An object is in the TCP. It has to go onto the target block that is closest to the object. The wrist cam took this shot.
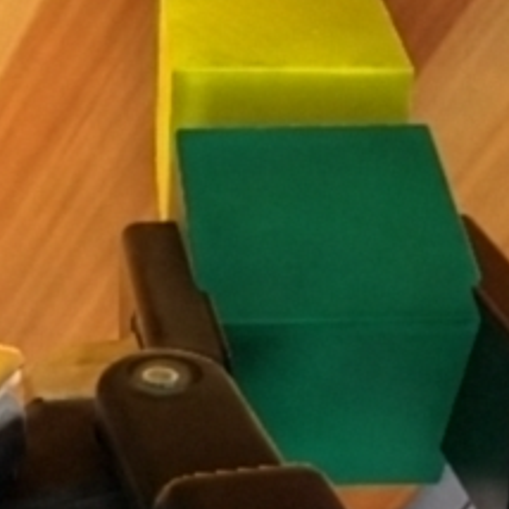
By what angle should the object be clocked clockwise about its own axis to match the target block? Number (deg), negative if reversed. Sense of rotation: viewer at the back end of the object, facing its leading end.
-1

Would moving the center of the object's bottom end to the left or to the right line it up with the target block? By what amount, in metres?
Right, 0.0007 m

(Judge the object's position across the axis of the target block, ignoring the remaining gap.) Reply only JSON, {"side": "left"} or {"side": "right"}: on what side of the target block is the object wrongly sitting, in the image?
{"side": "left"}

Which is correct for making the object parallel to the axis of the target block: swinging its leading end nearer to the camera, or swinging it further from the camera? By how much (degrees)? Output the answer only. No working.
Further, 15 degrees
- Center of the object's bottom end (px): (287, 212)
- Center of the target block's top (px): (285, 176)
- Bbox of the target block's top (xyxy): [163, 69, 417, 276]
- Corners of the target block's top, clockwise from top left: (170, 69), (417, 70), (392, 276), (163, 274)
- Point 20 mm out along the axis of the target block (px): (306, 264)
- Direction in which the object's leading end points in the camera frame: [-0.02, -0.67, 0.74]
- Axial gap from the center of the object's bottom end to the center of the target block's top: 0.0075 m
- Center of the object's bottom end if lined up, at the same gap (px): (292, 207)
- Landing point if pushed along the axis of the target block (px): (280, 181)
